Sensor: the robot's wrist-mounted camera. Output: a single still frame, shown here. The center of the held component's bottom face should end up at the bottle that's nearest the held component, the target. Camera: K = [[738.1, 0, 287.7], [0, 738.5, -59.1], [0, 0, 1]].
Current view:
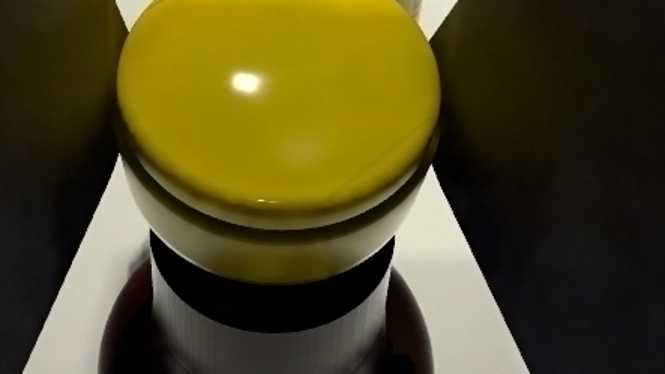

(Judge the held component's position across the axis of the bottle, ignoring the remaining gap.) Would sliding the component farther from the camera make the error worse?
Yes

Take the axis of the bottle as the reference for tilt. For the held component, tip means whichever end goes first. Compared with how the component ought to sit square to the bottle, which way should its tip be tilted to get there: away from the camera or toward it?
Toward it

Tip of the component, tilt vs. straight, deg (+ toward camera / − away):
-13°
